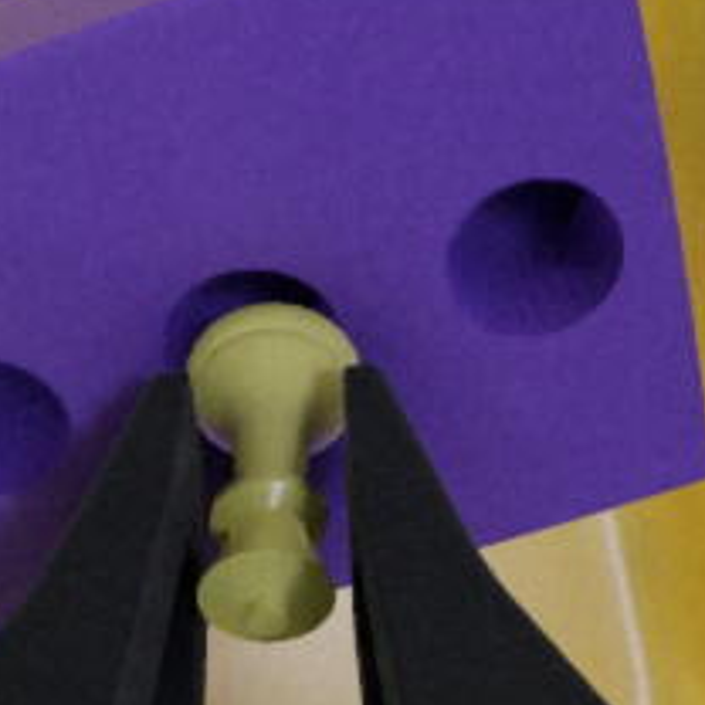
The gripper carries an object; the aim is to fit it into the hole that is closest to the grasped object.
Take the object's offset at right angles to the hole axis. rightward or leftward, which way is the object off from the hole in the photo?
rightward

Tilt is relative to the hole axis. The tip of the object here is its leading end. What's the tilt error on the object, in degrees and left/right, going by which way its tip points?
3° right

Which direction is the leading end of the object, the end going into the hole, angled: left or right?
right

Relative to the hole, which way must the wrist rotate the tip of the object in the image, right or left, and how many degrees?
Left, 3 degrees

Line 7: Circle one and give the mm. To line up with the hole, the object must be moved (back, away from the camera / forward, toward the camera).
Forward, toward the camera, 2 mm
